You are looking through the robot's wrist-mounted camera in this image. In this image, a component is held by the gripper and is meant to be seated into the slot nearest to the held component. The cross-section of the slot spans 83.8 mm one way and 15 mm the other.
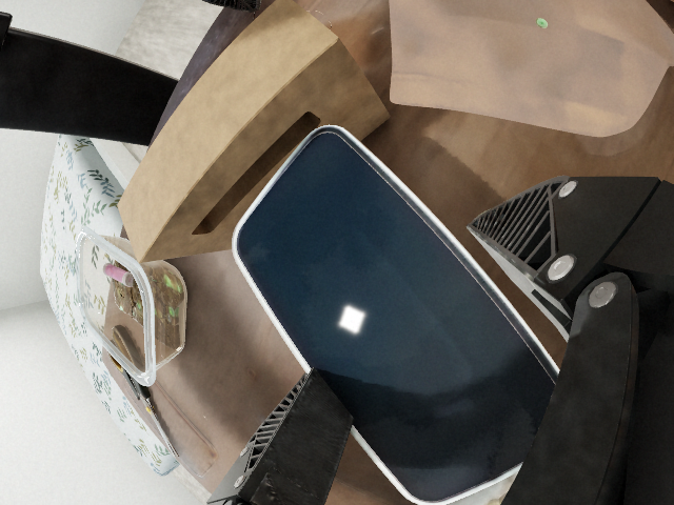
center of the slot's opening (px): (249, 180)
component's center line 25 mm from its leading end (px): (303, 219)
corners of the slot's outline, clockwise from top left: (308, 110), (323, 121), (210, 233), (190, 235)
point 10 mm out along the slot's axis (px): (260, 196)
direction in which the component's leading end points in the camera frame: [-0.58, -0.74, 0.34]
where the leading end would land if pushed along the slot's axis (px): (269, 173)
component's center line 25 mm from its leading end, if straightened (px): (303, 225)

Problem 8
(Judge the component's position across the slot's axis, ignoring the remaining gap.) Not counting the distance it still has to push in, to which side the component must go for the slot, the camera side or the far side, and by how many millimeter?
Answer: To the camera side, 5.1 mm.

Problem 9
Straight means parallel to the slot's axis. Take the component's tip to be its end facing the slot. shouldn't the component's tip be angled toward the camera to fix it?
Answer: yes

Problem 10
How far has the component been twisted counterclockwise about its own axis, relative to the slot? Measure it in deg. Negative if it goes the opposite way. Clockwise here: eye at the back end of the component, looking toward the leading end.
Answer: 1
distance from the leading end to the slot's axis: 10.6 mm
